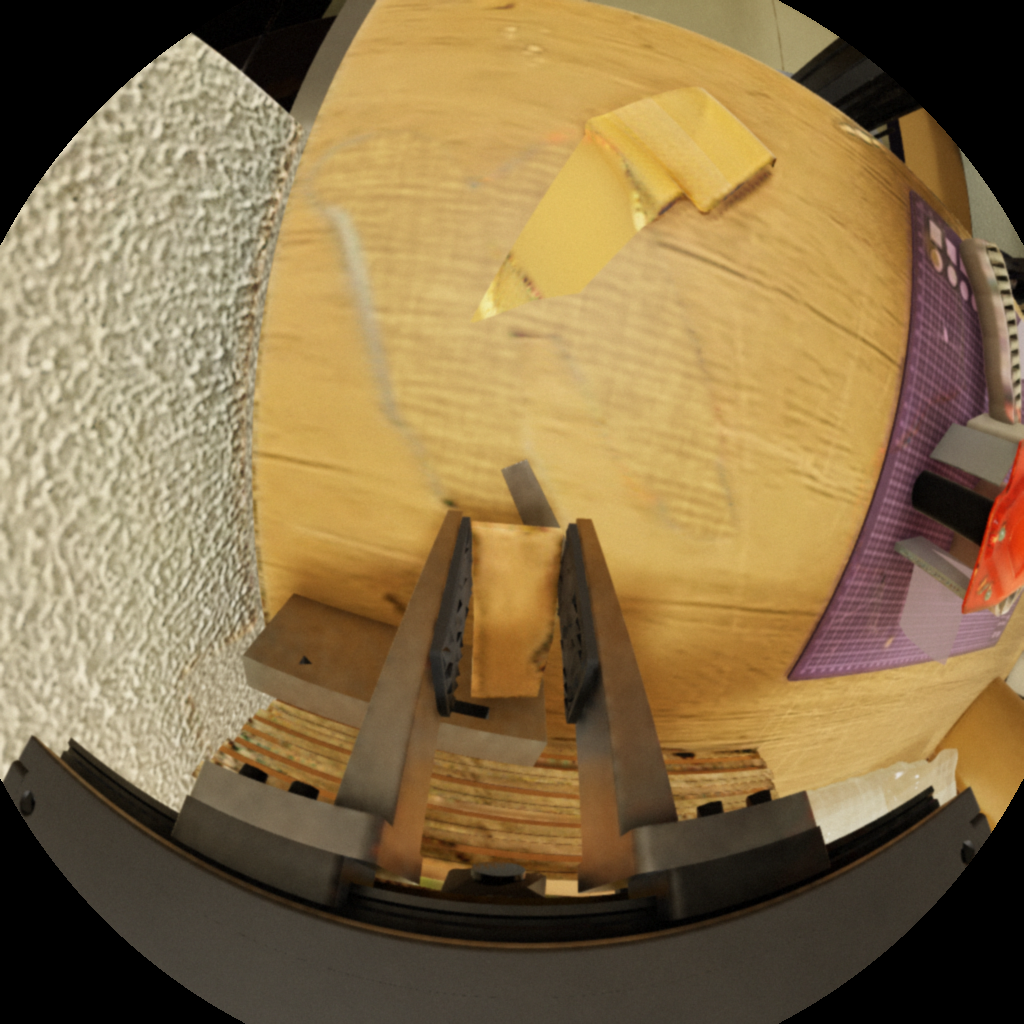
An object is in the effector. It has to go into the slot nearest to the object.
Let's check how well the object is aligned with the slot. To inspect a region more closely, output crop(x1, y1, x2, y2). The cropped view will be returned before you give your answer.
crop(340, 440, 690, 790)
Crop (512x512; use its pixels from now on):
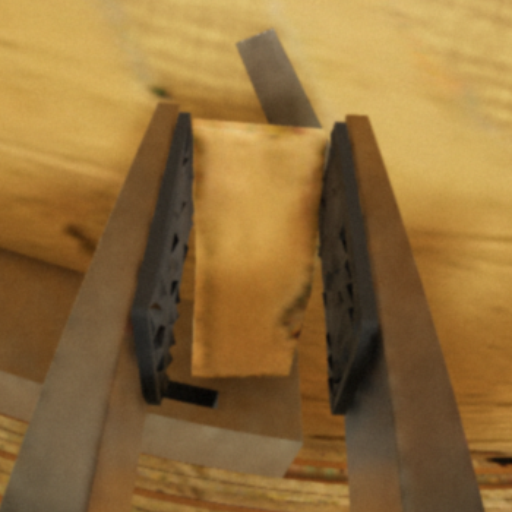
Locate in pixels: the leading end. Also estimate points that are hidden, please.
(240, 373)
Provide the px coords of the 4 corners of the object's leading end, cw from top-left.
(192, 369), (287, 367), (288, 376), (192, 378)
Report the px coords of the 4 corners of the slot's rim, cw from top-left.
(115, 367), (219, 391), (217, 409), (111, 384)
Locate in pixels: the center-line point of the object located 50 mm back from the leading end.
(254, 234)
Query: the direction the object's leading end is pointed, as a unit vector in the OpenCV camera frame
[-0.07, 0.86, 0.50]
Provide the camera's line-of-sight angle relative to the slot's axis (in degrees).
40°
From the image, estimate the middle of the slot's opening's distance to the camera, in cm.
16.1 cm
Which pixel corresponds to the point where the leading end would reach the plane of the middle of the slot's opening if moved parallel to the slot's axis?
(228, 402)
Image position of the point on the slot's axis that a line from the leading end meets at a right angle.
(174, 359)
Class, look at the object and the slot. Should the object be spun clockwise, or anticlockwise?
clockwise
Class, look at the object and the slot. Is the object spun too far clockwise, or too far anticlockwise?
anticlockwise
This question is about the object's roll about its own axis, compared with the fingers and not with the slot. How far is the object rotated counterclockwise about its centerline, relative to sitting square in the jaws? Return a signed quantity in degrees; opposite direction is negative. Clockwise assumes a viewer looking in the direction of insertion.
7
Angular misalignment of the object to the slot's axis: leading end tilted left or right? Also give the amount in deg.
right, 10°
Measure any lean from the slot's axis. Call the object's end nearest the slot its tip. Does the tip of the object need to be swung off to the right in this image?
No.
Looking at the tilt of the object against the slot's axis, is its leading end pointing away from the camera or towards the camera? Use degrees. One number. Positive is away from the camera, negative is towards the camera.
11
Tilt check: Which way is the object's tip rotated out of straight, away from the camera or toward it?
The tip is rotated 11° away from the camera.
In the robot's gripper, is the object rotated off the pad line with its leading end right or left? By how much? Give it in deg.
left, 1°
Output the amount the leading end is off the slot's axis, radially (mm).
17.2 mm
